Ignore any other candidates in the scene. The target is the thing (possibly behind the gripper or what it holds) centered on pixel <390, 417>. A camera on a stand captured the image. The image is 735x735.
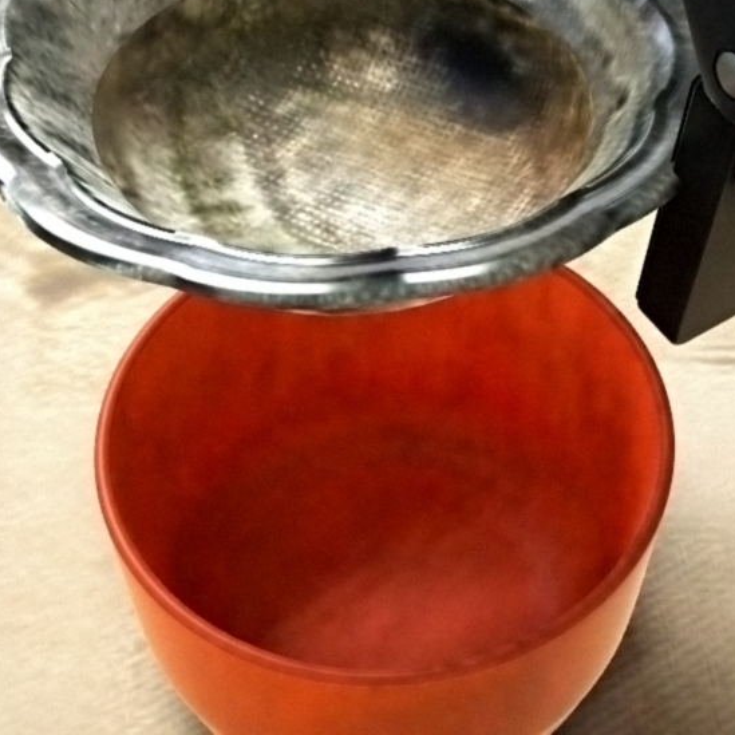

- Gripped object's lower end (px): [347, 200]
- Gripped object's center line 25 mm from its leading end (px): [342, 47]
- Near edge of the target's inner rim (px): [398, 670]
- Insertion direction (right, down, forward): [-0.07, 0.71, 0.70]
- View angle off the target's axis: 37 deg
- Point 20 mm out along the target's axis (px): [390, 316]
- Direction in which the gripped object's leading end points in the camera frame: [-0.07, 0.72, 0.69]
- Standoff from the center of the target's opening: 20 mm
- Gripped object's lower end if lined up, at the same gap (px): [390, 318]
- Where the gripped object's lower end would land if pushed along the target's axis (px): [350, 301]
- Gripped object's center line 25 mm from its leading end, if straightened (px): [342, 49]
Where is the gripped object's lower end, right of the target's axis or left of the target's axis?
Left
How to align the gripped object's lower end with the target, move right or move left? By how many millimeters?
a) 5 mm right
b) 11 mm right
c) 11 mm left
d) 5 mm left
a
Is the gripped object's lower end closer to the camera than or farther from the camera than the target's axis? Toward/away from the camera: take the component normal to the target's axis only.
Farther
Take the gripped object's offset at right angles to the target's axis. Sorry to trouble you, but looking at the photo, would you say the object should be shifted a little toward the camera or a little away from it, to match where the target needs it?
toward
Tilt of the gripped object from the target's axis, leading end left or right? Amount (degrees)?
0 deg
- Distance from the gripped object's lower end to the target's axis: 21 mm
